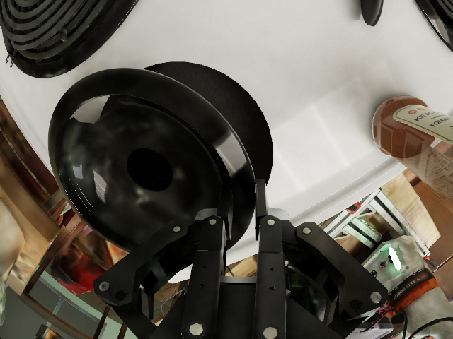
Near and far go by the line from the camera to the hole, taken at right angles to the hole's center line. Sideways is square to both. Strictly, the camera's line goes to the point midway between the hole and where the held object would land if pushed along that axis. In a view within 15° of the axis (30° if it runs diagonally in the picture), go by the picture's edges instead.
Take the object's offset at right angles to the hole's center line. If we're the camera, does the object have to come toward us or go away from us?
toward us
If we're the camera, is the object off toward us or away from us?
away from us
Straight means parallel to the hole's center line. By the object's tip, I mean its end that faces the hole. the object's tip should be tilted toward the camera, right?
no
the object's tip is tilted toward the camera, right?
yes
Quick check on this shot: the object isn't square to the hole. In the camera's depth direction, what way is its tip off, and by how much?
Toward the camera, 5°
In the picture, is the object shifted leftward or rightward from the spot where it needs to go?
It's shifted leftward.
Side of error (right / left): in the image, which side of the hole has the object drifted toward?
Left
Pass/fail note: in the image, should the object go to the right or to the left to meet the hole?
To the right
